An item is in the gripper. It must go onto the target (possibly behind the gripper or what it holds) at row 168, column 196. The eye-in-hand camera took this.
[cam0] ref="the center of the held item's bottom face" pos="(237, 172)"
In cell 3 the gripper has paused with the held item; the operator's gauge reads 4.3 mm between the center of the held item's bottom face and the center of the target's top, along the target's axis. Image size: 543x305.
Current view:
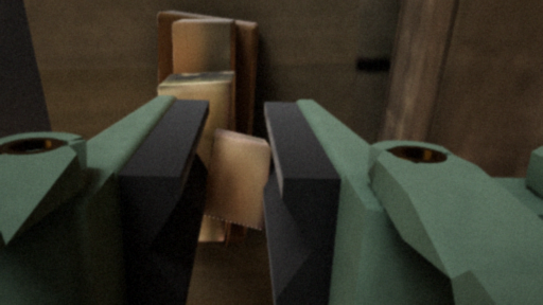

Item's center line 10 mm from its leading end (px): (237, 180)
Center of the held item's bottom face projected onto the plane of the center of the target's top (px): (239, 165)
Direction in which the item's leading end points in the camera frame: [-0.07, -0.15, 0.99]
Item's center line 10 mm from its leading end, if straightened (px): (234, 189)
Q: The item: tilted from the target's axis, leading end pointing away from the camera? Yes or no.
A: Yes
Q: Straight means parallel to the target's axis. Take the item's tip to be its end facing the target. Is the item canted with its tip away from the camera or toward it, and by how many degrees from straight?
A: Tip away from the camera, 14°
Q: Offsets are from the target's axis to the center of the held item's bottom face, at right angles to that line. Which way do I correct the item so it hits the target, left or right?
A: left
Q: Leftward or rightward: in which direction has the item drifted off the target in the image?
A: Rightward
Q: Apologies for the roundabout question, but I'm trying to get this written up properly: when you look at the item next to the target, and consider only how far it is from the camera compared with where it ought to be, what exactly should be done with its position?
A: Move it farther from the camera
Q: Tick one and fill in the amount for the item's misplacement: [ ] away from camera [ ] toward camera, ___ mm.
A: Toward camera, 4.5 mm
